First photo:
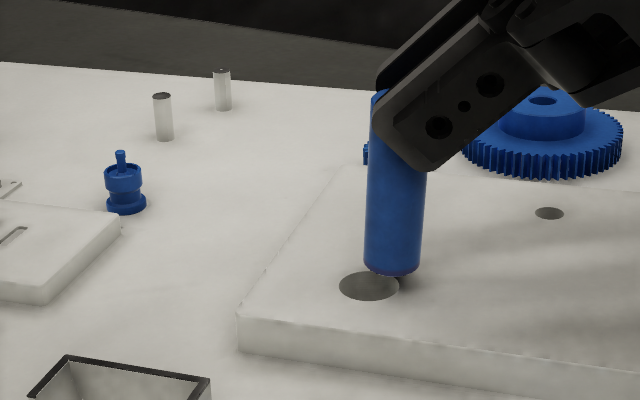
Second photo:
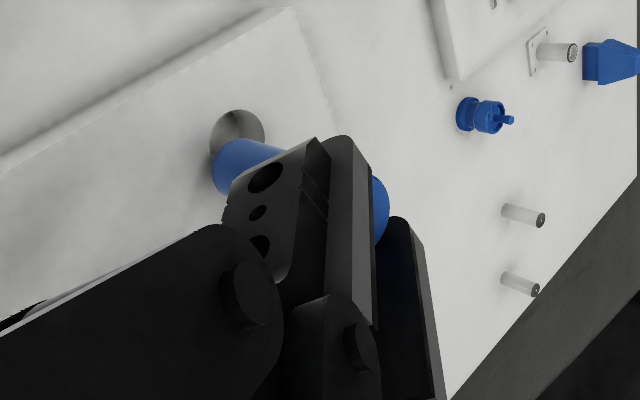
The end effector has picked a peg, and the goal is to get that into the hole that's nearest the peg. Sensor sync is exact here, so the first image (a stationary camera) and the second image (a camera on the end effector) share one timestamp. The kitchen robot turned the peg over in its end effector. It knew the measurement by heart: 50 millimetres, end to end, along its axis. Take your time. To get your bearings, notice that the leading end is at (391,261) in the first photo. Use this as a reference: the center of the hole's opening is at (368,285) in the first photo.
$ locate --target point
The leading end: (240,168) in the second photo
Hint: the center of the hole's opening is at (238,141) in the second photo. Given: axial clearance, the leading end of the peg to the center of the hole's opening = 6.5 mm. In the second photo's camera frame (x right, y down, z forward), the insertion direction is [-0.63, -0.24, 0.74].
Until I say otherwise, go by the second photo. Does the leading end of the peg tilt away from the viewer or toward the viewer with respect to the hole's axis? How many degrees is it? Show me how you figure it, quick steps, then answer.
Leading end at (240,168)
10 mm back along its center line: (257,176)
If it were straight, that would be at (261,177)
The difference has a component of 3.7 px toward the viewer
At about 3.4 px/mm, that's 3.7 / 3.4 = 1.1 mm
Its back end leans asin(1.1 / 10) = 6° that way, so its leading end points away from the viewer
Answer: 6° away
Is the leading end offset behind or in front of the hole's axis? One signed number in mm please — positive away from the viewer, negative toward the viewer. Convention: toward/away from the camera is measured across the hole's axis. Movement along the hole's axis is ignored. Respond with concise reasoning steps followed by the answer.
The second photo: leading end at (240,168), hole at (238,141)
The first photo: leading end at (391,261), hole at (368,285)
Let g be the gap along the axis, d the offset away from the second photo's camera, and s the offset downward in the second photo
s ≈ 6.6 mm
In the second photo it looks 2.5 mm out along the axis: 0.53 g + 0.85 d - 0.04 s = 2.5
In the first photo it looks 6.7 mm out along the axis: 0.86 g + 0.46 d + 0.21 s = 6.7
Solving: g = 6.7 mm, d = -0.9 mm
Answer: -0.9
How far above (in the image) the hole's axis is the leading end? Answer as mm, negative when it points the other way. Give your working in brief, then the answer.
Leading end at (240,168), hole at (238,141)
Gap along the axis ≈ 6.5 mm
Pushed straight in, it lands at (227,164)
Its miss has a component of 24.9 px toward the bottom of the picture
Scale that way ≈ 3.75 px/mm
Offset = 24.9 / 3.75 = 6.6 mm
Answer: -6.6
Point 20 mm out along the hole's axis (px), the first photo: (368,222)
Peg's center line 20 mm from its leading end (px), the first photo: (395,200)
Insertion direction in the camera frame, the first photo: [0.03, 0.90, 0.43]
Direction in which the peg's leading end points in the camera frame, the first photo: [-0.02, 0.86, 0.52]
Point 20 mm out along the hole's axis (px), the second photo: (281,155)
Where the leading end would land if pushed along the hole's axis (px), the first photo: (391,281)
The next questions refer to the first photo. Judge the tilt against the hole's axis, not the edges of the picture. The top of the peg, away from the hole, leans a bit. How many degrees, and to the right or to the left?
3° to the right
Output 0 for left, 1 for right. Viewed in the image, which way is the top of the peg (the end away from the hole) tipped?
1
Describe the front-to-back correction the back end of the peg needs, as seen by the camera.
Leaning away from the camera
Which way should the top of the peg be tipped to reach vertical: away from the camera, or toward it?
away
